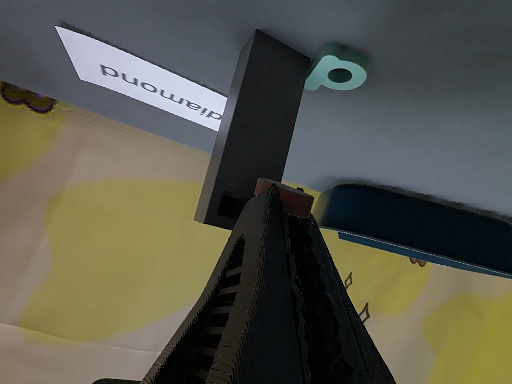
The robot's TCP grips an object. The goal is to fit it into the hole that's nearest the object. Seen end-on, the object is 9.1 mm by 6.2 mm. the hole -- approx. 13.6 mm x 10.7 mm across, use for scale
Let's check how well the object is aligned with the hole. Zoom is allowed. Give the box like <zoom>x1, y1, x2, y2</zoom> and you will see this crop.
<zoom>180, 100, 340, 260</zoom>
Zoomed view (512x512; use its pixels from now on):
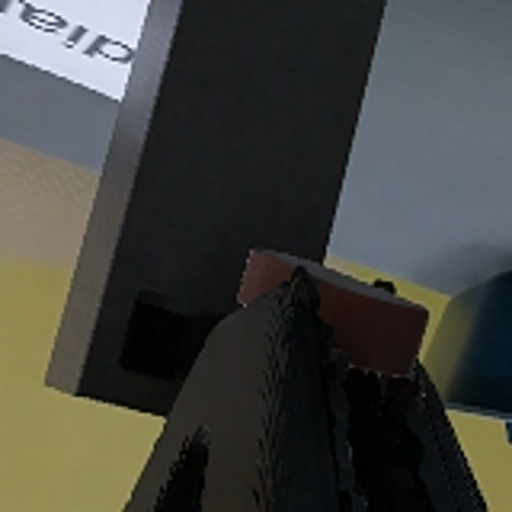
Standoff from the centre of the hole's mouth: 20.9 mm
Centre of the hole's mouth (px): (175, 340)
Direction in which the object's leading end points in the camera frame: [-0.33, -0.20, 0.92]
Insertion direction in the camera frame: [-0.40, 0.02, 0.92]

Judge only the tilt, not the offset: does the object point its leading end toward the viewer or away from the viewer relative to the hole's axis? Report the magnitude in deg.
Away, 4 degrees
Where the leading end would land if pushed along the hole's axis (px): (203, 284)

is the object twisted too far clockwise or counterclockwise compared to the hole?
counterclockwise

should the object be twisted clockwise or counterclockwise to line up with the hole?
clockwise

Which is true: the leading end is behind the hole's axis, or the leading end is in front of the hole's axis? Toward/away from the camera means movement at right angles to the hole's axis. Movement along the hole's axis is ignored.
Behind
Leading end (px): (269, 278)

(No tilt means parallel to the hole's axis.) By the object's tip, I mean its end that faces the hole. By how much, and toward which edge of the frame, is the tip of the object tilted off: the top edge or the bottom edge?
13° toward the top edge

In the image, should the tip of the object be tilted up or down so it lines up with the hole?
down
